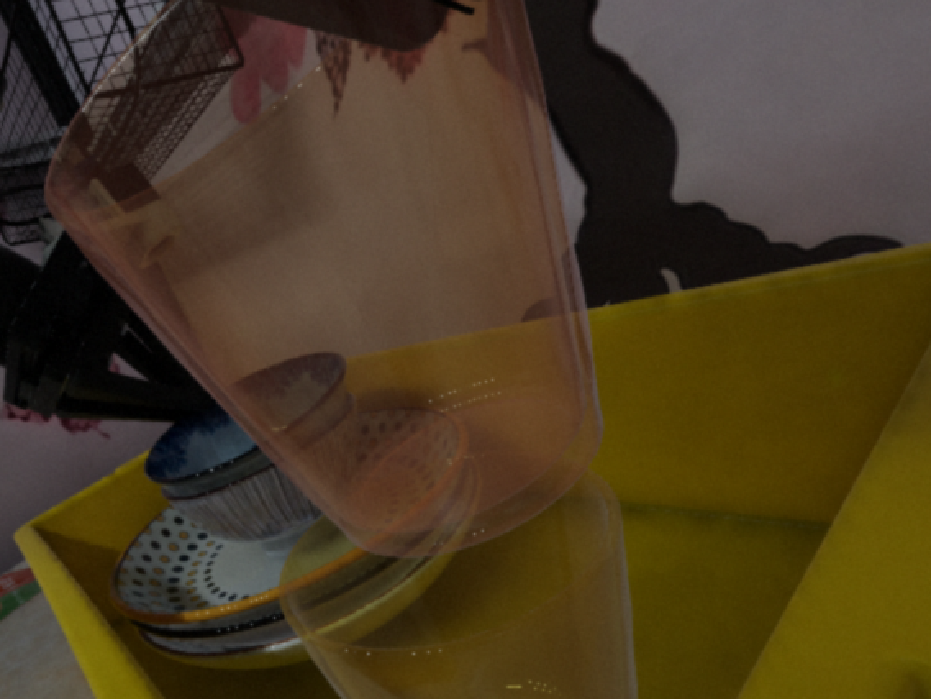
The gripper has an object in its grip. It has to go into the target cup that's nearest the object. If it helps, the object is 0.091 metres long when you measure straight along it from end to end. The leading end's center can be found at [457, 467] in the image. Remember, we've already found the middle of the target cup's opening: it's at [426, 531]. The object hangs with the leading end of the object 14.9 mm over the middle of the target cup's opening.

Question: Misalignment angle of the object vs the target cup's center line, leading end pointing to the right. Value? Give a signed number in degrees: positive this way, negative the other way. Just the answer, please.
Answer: 8
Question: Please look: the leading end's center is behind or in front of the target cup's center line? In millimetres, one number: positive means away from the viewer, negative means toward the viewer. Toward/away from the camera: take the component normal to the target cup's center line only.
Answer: -1.3
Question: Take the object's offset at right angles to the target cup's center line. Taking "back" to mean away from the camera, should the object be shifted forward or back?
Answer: back
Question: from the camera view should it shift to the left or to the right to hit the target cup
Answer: to the left
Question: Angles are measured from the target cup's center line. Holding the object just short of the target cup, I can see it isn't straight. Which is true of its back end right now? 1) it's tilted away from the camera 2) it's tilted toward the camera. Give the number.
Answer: 2
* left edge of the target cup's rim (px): [284, 575]
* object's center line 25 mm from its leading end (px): [410, 380]
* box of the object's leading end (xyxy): [343, 391, 605, 562]
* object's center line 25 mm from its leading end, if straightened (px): [423, 371]
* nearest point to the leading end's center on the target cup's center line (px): [407, 482]
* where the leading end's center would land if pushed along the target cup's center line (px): [475, 519]
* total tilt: 9°
